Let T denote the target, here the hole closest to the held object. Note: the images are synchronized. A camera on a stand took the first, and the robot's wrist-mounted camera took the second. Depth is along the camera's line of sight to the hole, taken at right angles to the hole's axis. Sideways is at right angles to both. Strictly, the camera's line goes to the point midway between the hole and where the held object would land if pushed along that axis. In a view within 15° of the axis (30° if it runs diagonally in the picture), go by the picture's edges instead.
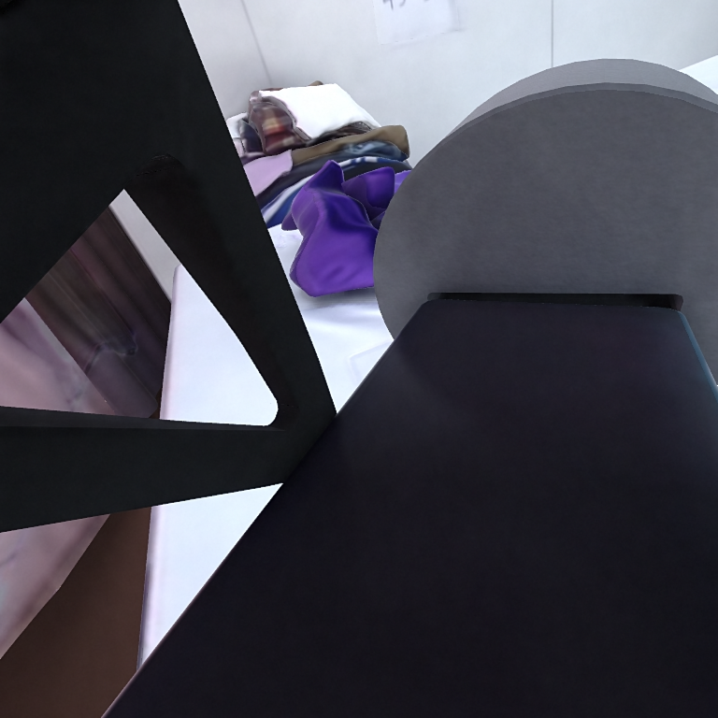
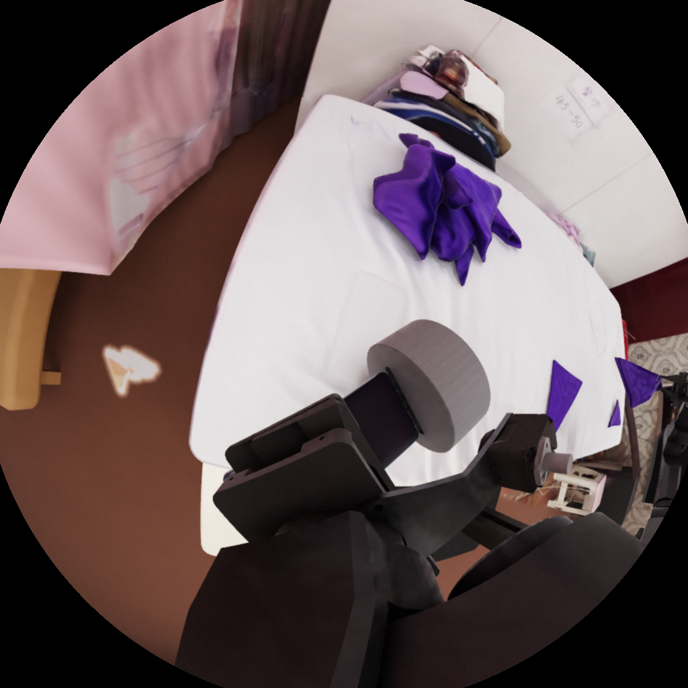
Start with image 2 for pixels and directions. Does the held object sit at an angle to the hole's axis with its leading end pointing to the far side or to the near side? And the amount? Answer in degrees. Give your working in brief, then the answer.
If it were straight, the held object would be seen about 69° from end-on
It's seen about 61° from end-on
Its tail end leans 69 - 61 = 8° to the near side, so its leading end points to the far side
Final answer: Far side, 8°
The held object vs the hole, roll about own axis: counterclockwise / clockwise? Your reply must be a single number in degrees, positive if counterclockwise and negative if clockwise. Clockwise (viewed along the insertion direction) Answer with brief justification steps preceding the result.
Across its leading end, its midline runs from (384, 371) to (417, 434)
Matched to the hole, that would run from (384, 371) to (418, 434)
So it's rolled about 1° clockwise
Final answer: -1
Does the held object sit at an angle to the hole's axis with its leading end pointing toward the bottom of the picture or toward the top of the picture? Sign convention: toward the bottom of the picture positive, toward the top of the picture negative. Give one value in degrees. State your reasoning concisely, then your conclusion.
Leading end at (402, 404)
30 mm back along its center line: (377, 425)
If it were straight, that would be at (375, 424)
The difference has a component of 2.1 px toward the bottom of the picture
At about 1.18 px/mm, that's 2.1 / 1.18 = 1.8 mm
Its tail end leans asin(1.8 / 30) = 3° that way, so its leading end points toward the top of the picture
Final answer: -3
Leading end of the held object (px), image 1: (534, 312)
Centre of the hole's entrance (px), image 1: (535, 305)
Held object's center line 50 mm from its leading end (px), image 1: (511, 411)
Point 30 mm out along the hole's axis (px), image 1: (523, 365)
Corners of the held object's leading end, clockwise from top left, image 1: (430, 297), (674, 305), (666, 331), (431, 317)
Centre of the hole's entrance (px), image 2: (405, 402)
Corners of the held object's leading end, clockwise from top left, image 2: (382, 372), (387, 371), (420, 434), (414, 434)
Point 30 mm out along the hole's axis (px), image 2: (378, 421)
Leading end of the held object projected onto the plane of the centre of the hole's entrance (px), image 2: (405, 402)
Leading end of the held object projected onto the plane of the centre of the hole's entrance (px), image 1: (535, 305)
